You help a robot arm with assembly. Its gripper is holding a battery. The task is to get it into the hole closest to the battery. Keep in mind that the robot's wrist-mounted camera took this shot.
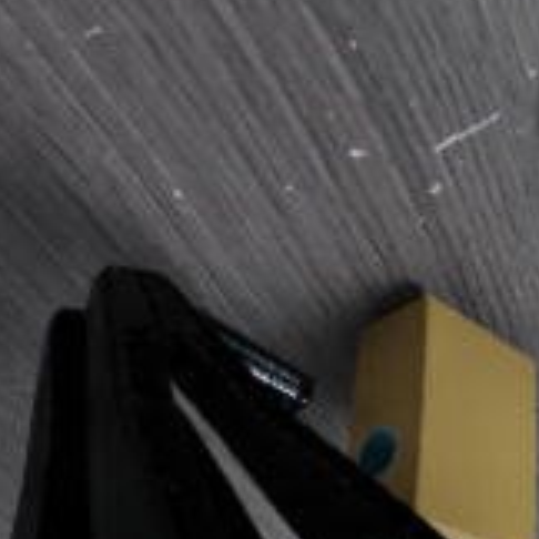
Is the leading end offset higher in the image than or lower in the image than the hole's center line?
Higher

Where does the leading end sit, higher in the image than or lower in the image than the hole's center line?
Higher

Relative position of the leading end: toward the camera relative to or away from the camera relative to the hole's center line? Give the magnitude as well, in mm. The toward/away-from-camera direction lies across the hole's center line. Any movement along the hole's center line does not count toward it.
Toward, 1 mm

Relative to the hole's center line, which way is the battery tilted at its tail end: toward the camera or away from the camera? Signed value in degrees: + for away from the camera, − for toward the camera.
-6

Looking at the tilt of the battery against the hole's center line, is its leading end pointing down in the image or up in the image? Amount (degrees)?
Down, 4 deg
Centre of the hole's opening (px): (376, 453)
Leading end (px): (299, 394)
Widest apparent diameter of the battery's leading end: 48 px
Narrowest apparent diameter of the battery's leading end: 28 px
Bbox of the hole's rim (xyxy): [359, 429, 395, 478]
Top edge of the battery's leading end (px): (310, 373)
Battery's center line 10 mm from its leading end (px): (266, 375)
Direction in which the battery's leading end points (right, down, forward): [0.80, 0.45, 0.40]
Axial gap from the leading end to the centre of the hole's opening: 27 mm
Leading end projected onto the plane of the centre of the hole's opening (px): (387, 435)
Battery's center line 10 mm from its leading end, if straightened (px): (263, 377)
